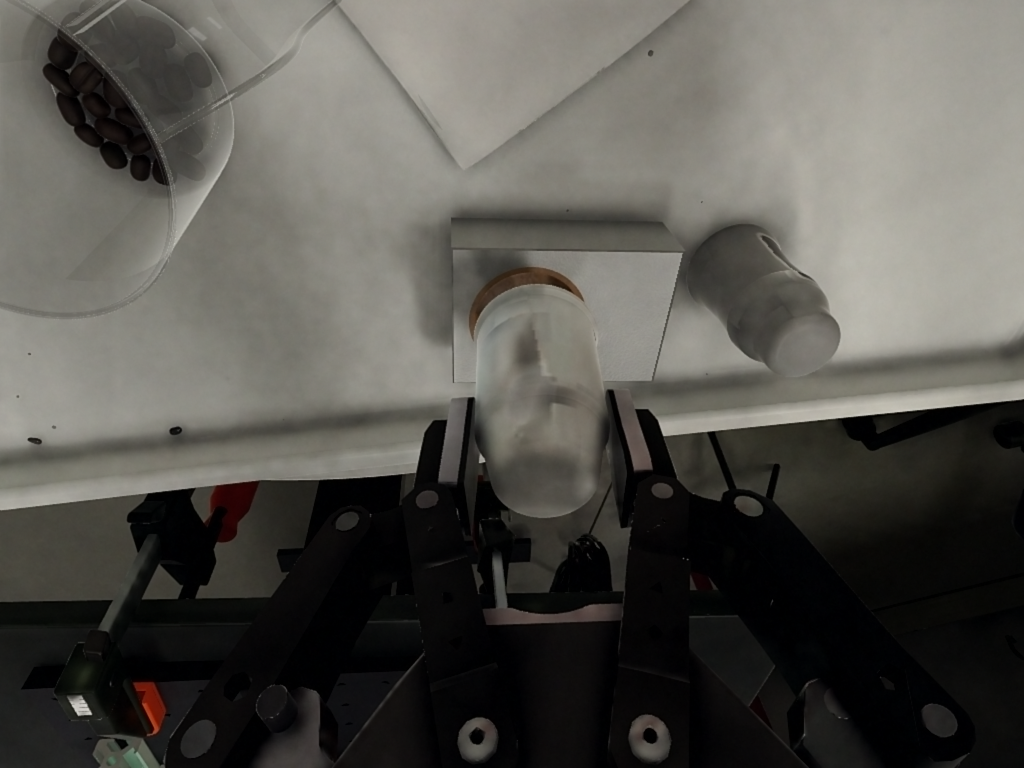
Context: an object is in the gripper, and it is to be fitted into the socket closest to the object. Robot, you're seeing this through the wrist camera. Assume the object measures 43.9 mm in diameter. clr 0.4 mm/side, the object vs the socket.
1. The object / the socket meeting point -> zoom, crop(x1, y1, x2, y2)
crop(310, 190, 740, 620)
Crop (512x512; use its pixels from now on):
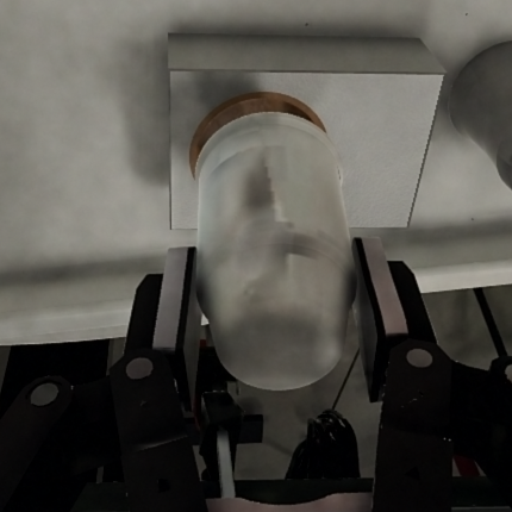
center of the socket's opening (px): [259, 156]
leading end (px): [268, 175]
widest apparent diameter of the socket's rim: 127 px
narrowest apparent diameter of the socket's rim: 109 px
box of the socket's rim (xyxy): [195, 98, 322, 208]
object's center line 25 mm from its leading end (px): [272, 226]
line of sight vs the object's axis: 34°

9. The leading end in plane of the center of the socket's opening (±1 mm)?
no
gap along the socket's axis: 33.9 mm
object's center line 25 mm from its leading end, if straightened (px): [279, 224]
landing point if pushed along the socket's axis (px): [256, 122]

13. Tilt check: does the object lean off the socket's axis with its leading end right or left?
right

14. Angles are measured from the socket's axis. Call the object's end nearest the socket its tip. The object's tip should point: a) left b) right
a

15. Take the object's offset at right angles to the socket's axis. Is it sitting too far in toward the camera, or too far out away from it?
Too far in toward the camera

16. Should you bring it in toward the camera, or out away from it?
Out away from it

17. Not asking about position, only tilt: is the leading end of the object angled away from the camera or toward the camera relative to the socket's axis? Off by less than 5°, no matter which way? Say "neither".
neither
